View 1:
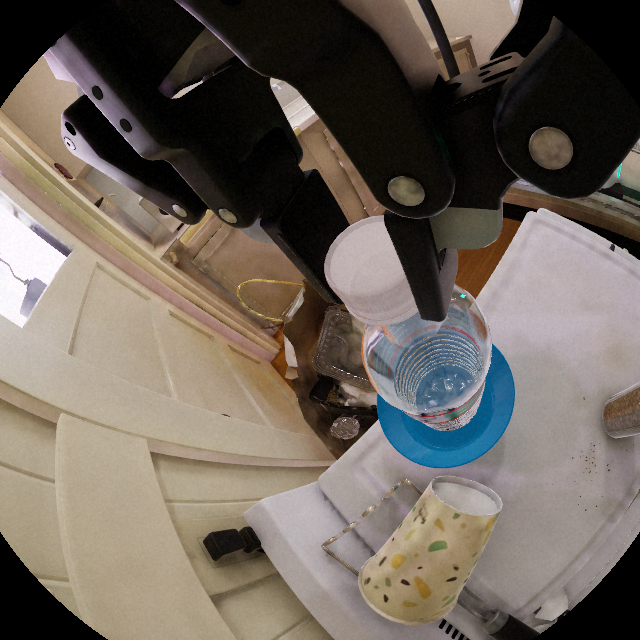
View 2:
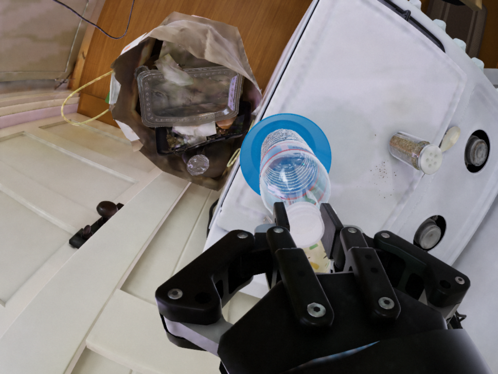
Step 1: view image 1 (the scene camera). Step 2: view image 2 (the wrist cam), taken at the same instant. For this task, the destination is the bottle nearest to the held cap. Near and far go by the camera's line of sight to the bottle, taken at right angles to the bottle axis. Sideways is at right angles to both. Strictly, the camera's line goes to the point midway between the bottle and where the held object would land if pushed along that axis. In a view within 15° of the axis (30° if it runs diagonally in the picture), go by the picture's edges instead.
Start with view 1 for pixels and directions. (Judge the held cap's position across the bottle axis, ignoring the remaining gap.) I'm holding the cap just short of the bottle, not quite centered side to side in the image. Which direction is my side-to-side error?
Leftward.

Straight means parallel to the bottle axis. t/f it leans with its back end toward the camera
true

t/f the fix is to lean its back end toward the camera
false
